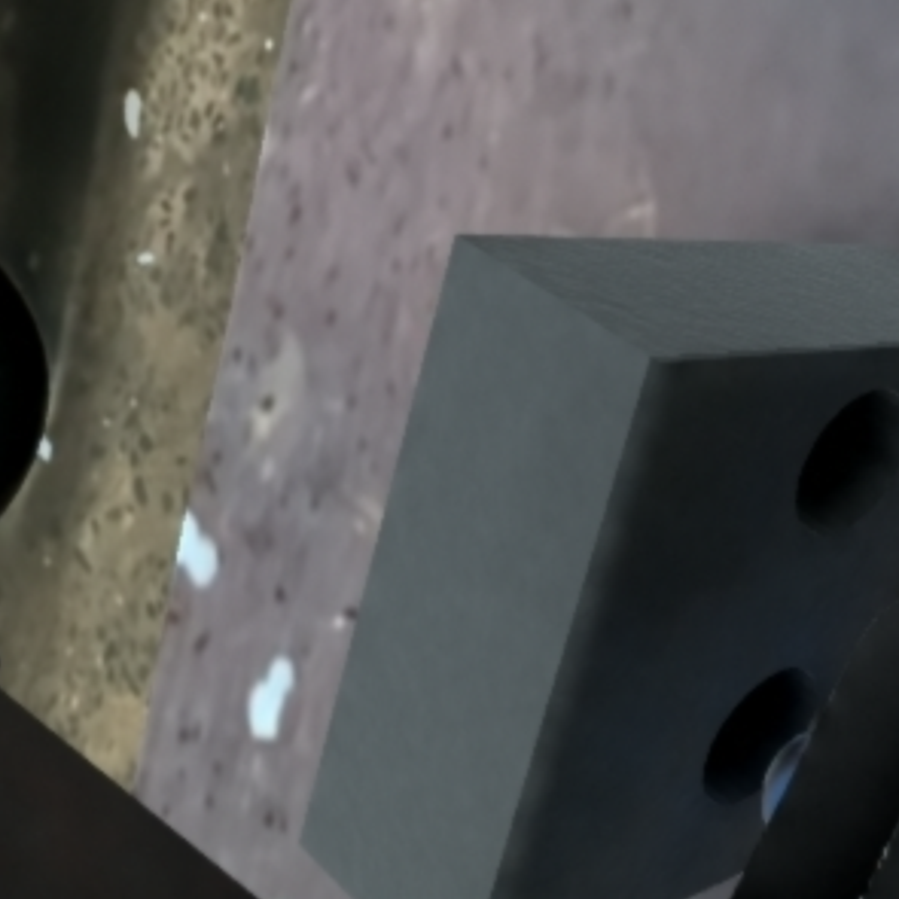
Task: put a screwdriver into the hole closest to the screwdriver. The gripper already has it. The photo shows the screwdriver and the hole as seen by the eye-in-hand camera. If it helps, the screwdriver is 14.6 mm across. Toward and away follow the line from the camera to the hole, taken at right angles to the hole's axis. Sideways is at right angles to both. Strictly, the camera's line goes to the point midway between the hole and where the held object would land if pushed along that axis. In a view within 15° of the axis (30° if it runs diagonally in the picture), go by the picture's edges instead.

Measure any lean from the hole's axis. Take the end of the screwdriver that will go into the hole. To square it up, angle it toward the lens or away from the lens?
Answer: Toward the lens

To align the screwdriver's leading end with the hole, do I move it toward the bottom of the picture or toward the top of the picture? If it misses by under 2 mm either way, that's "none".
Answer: none
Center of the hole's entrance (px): (761, 736)
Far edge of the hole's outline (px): (790, 758)
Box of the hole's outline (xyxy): [702, 667, 817, 805]
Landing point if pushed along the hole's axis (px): (759, 739)
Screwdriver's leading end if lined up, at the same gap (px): (792, 760)
